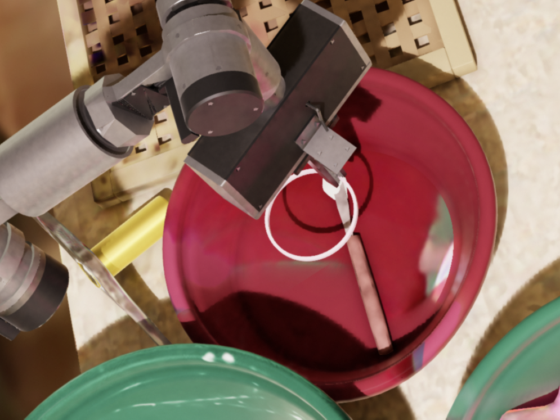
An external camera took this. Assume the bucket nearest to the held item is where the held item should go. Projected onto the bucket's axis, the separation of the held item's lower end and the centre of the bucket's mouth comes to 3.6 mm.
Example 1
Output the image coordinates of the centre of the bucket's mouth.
(322, 227)
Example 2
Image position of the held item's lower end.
(311, 215)
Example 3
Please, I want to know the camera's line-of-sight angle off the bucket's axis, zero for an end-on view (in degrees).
27 deg
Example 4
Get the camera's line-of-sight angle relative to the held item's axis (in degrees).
27 deg
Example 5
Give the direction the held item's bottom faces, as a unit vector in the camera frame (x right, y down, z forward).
[0.33, 0.34, 0.88]
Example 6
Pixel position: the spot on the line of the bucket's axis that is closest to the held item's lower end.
(321, 226)
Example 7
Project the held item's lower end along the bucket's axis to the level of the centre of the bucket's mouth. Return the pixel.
(313, 216)
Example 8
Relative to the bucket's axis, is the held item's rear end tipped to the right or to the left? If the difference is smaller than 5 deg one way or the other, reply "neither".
neither
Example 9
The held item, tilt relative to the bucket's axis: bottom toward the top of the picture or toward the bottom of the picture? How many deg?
Up, 1 deg
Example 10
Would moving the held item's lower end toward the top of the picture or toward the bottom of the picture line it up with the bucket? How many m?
Down, 0.0116 m
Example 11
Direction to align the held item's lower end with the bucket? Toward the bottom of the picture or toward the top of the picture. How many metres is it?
Down, 0.0116 m
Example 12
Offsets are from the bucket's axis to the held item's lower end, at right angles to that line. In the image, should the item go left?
No
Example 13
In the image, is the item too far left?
Yes
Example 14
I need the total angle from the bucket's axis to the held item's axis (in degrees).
1 deg
